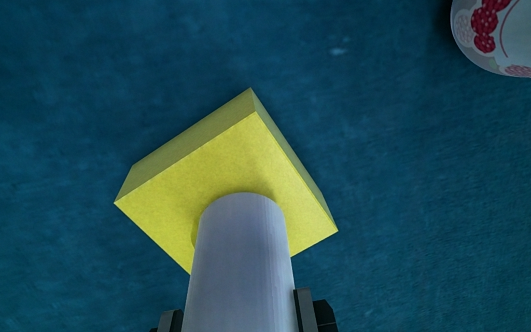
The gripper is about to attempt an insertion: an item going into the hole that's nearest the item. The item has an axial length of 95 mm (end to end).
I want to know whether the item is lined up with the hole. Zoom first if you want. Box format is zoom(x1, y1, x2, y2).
zoom(110, 62, 380, 332)
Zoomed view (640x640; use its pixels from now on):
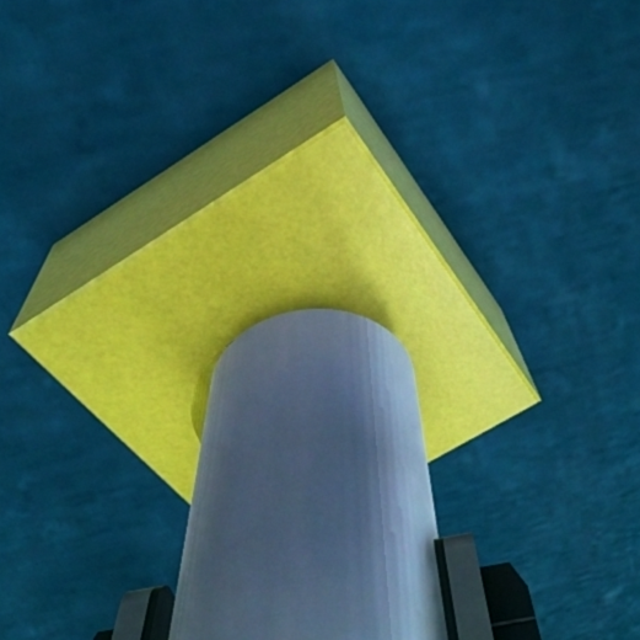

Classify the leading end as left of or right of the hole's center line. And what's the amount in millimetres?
right, 4.4 mm

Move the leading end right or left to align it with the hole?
left

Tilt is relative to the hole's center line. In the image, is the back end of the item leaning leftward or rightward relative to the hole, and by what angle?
Leftward, 3°

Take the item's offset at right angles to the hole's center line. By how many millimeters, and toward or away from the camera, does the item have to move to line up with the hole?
13.4 mm away from the camera.

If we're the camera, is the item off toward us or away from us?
toward us

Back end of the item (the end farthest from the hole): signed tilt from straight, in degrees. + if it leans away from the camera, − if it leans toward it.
4°

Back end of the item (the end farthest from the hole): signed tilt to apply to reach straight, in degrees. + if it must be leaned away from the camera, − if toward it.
-4°

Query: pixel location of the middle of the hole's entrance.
(295, 406)

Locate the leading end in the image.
(313, 389)

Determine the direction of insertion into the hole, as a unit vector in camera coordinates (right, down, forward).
[-0.10, -0.46, 0.88]

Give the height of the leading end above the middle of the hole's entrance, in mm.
11.1 mm

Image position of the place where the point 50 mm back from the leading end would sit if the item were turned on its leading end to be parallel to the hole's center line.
(323, 561)
